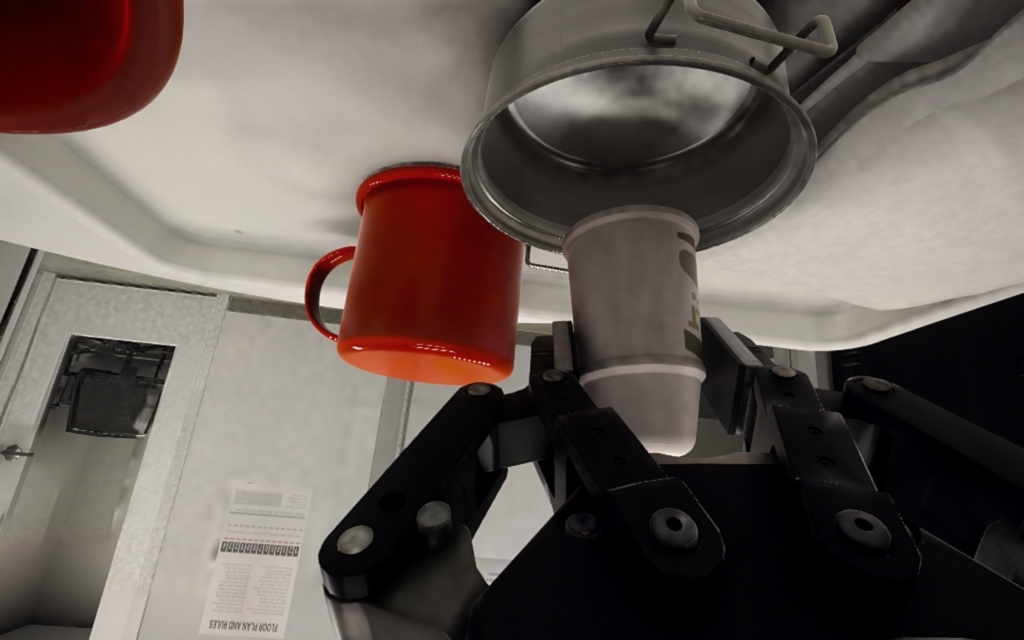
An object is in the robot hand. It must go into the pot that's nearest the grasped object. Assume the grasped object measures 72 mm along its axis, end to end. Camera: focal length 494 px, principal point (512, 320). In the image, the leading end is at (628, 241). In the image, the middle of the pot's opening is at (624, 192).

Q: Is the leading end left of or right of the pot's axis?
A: Right

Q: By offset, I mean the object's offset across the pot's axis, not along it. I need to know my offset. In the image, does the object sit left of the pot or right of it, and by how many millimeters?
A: Right of it, 1.6 mm

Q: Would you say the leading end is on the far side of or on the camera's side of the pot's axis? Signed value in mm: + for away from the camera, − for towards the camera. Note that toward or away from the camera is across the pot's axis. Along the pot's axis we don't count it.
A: 25.5

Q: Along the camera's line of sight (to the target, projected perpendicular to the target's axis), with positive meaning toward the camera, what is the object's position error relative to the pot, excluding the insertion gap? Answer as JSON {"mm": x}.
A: {"mm": -25.5}

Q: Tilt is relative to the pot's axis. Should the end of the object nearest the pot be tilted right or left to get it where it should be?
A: right

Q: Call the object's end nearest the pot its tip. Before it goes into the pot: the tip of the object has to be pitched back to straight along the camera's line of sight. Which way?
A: Toward the lens

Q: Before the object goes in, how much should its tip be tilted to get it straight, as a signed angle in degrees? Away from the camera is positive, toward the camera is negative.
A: -2°
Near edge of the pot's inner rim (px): (626, 67)
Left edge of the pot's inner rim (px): (471, 197)
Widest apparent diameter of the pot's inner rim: 344 px
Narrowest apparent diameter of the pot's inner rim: 191 px
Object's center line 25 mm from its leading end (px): (633, 308)
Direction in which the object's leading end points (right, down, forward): [0.01, -0.94, 0.34]
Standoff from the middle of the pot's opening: 3.4 mm
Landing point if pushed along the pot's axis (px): (628, 232)
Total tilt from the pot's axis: 5°
